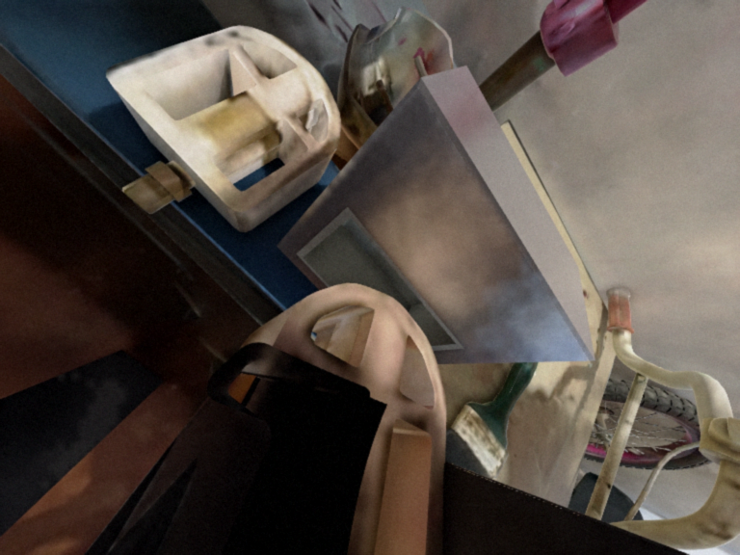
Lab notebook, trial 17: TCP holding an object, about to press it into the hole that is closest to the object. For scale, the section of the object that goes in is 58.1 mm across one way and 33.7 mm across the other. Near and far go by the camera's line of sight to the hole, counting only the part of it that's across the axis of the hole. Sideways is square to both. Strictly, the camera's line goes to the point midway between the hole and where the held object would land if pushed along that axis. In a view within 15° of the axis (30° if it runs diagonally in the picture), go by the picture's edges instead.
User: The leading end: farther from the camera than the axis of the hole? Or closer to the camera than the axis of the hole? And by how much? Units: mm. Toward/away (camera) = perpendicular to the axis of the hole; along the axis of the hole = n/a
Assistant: 0.6 mm closer
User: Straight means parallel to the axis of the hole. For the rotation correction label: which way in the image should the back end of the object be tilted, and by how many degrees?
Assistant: Left, 14°
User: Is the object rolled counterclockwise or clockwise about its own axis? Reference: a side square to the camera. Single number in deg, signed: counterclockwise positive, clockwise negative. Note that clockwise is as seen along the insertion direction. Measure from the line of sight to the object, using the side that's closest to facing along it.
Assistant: -32
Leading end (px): [364, 314]
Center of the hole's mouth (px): [374, 298]
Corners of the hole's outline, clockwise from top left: [302, 257], [350, 217], [456, 343], [390, 349]
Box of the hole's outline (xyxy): [302, 217, 456, 349]
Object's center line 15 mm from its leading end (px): [352, 351]
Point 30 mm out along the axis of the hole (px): [333, 361]
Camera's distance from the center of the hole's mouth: 9.6 cm
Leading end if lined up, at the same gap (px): [364, 314]
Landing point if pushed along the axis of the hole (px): [375, 297]
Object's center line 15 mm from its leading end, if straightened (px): [343, 346]
